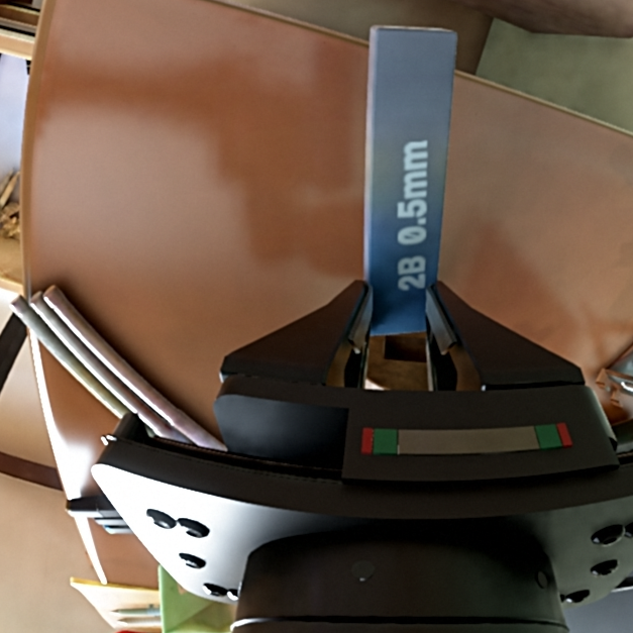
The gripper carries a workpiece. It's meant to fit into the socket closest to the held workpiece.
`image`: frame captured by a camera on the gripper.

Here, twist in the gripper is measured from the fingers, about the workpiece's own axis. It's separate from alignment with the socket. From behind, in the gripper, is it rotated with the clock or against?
against
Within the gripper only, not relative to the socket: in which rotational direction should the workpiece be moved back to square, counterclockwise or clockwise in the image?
Clockwise
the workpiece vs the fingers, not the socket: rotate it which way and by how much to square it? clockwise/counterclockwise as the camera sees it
clockwise, 11°
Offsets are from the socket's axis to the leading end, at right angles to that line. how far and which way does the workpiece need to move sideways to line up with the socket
6.8 mm right
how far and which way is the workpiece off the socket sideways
6.8 mm left
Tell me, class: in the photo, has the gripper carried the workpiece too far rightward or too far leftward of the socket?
It has carried it too far leftward.
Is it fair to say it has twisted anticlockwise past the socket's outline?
Yes
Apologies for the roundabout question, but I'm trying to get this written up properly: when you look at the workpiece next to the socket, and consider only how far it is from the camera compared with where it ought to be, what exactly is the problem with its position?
It's too close to the camera
